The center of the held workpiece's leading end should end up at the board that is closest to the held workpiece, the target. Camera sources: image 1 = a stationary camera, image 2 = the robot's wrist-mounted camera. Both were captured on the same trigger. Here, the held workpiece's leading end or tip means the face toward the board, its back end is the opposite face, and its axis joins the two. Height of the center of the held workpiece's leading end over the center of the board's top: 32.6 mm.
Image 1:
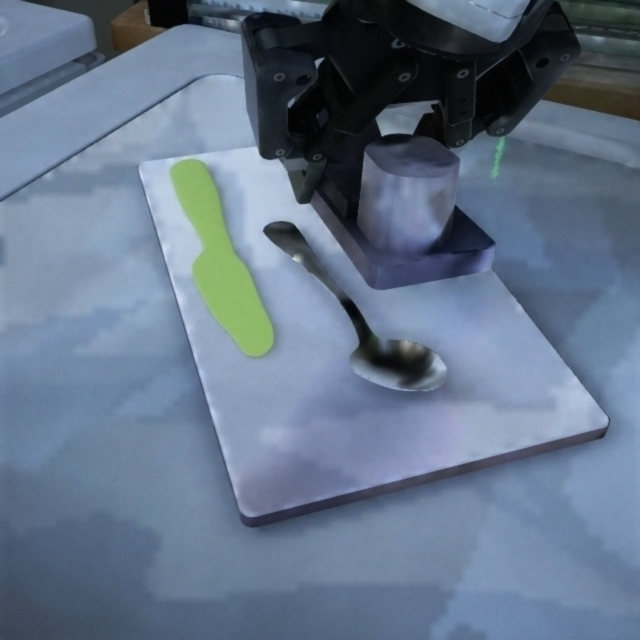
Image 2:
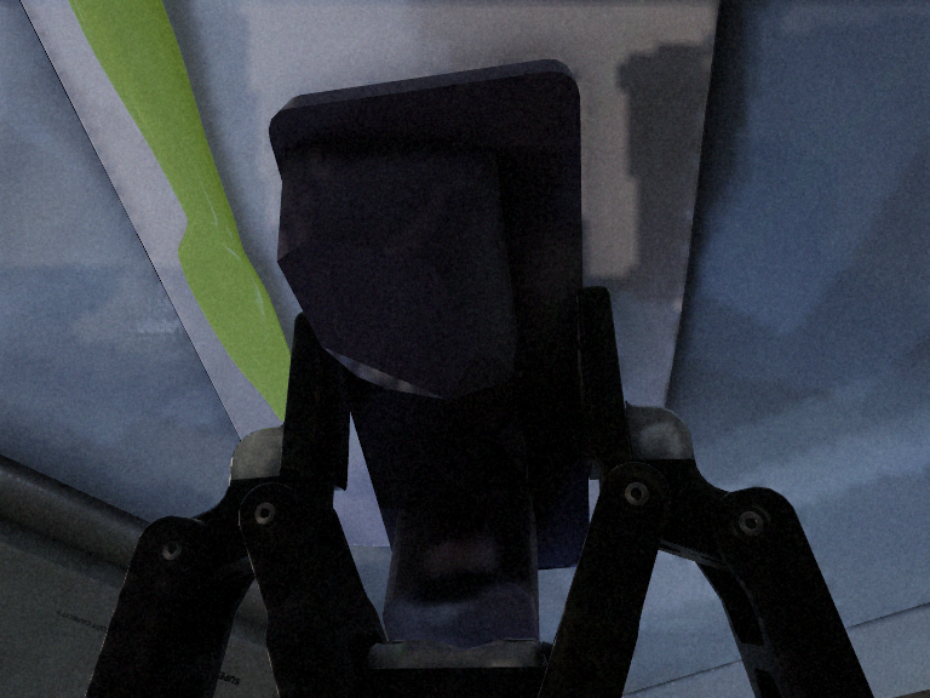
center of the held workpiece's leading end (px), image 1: [371, 205]
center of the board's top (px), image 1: [330, 266]
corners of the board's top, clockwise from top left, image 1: [136, 161], [378, 128], [622, 422], [242, 517]
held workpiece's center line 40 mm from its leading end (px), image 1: [380, 126]
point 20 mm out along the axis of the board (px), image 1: [331, 232]
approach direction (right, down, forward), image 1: [-0.01, 0.77, 0.64]
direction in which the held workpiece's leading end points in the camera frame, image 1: [-0.06, 0.82, 0.57]
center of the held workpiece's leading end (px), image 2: [465, 372]
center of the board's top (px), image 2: [411, 296]
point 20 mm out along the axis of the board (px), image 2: [398, 339]
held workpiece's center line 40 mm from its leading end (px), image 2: [457, 495]
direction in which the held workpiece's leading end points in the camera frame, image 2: [0.04, -0.60, 0.80]
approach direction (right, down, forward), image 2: [0.10, -0.65, 0.75]
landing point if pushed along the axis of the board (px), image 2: [476, 297]
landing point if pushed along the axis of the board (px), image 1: [367, 260]
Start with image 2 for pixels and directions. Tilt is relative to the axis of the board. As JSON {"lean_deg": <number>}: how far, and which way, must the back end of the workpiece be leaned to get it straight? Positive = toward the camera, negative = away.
{"lean_deg": -5}
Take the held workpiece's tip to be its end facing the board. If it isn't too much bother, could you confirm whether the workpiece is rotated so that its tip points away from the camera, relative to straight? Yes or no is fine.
Yes
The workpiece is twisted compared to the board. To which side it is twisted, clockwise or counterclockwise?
Counterclockwise
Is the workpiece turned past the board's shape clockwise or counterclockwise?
counterclockwise
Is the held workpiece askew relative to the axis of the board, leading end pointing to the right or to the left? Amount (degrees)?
left, 3°
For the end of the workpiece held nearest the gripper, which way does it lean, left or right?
right
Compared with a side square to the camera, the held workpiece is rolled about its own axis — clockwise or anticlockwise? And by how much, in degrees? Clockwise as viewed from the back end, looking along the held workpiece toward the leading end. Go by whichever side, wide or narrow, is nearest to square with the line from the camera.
anticlockwise, 10°
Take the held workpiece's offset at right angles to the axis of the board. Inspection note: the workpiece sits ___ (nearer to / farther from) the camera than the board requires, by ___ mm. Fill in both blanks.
Nearer to, 5 mm
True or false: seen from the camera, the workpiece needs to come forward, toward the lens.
False
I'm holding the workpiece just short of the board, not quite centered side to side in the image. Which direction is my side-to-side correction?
Leftward.
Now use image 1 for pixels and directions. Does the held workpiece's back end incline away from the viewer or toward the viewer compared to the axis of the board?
away
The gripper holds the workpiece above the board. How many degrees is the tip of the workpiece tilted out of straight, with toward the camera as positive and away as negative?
+5°
